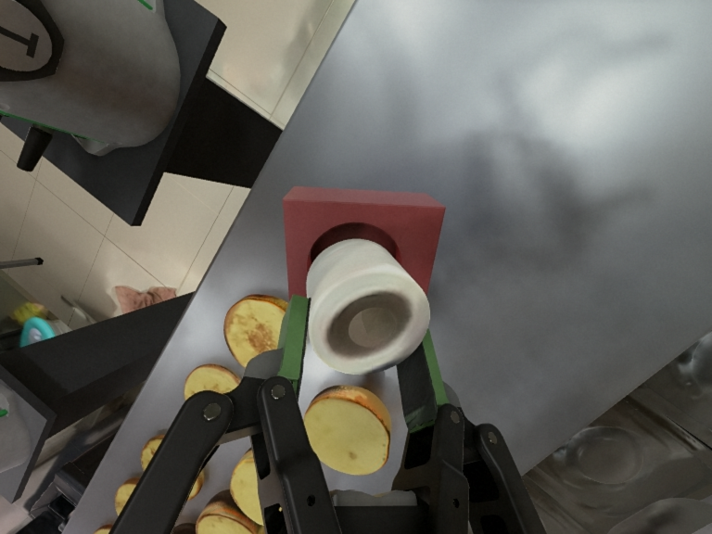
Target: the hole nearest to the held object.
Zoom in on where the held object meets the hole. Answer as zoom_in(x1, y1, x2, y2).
zoom_in(270, 210, 440, 380)
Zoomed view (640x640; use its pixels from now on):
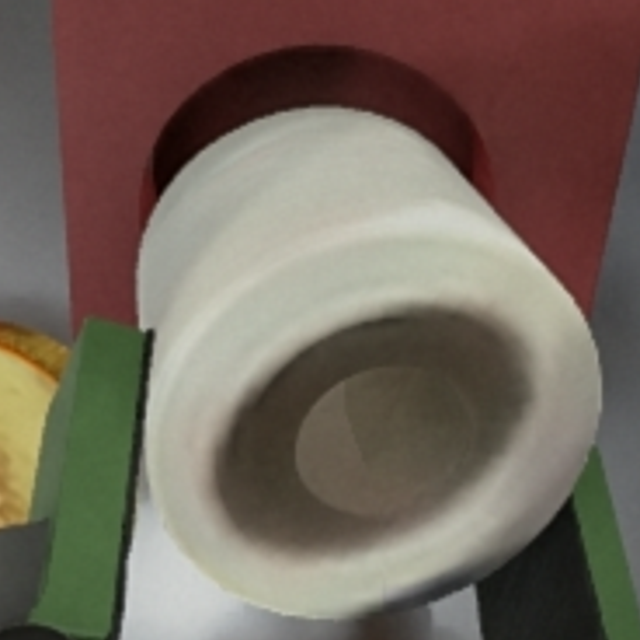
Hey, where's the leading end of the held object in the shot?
x=313, y=274
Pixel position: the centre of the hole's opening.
x=319, y=218
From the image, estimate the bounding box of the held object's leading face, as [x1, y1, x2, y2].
[137, 106, 479, 420]
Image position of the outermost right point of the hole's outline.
x=496, y=202
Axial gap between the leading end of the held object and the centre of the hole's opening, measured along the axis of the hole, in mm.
8.7 mm
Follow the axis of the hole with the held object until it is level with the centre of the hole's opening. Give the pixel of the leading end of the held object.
x=311, y=248
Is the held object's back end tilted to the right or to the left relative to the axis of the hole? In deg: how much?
8.7° right
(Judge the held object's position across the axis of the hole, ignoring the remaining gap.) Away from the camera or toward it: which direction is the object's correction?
Toward the camera.
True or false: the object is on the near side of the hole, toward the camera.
False
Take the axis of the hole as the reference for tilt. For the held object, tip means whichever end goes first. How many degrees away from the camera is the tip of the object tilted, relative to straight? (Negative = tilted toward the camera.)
2.8°
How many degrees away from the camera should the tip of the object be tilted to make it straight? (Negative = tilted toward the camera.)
-2.8°
